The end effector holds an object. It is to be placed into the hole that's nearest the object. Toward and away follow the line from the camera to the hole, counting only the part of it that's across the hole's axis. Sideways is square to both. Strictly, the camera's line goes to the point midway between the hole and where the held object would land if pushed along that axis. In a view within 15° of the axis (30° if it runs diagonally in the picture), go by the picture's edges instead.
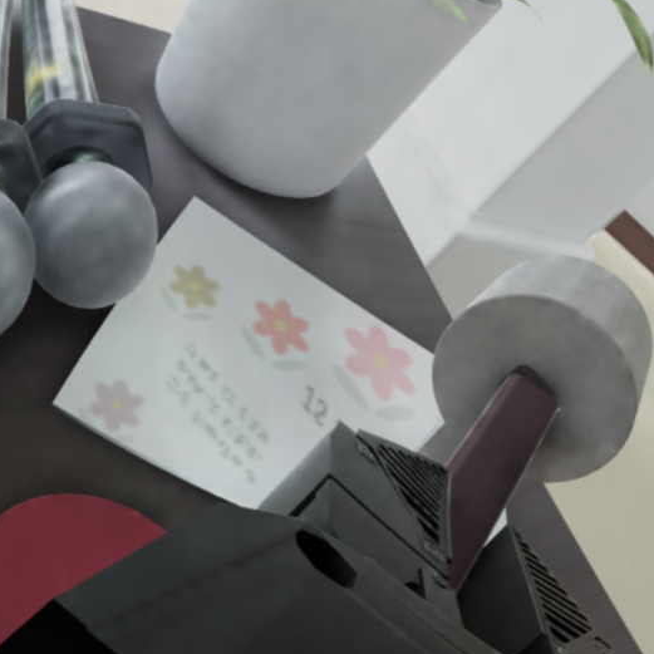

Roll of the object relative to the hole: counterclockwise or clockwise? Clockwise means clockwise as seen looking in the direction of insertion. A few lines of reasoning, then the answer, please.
Across its leading end, its midline runs from (502, 384) to (550, 418)
Matched to the hole, that would run from (505, 381) to (547, 421)
So it's rolled about 11° counterclockwise
Final answer: Counterclockwise

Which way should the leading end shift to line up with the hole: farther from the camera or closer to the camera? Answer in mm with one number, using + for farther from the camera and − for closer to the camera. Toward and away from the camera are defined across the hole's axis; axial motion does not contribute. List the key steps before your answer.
Leading end at (526, 401), hole at (529, 395)
Gap along the axis ≈ 5.6 mm
Pushed straight in, it lands at (531, 394)
Its miss has a component of 1.8 px closer to the camera
Scale that way ≈ 2.36 px/mm
Offset = 1.8 / 2.36 = 0.8 mm
Final answer: 0.8

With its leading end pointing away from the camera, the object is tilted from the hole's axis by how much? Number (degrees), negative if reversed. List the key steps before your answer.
If it were straight, the object would be seen about 33° from end-on
It's seen about 38° from end-on
Its rear end leans 38 - 33 = 5° farther from the camera, so its leading end points closer to the camera
Final answer: -5

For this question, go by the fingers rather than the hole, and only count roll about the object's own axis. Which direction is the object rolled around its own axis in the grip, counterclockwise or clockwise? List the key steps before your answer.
Across its leading end, its midline runs from (502, 384) to (550, 418)
Square in the fingers, that would run from (505, 381) to (547, 421)
So it's rolled about 9° counterclockwise
Final answer: Counterclockwise
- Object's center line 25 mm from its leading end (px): (501, 442)
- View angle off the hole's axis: 33°
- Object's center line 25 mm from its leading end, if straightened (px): (503, 438)
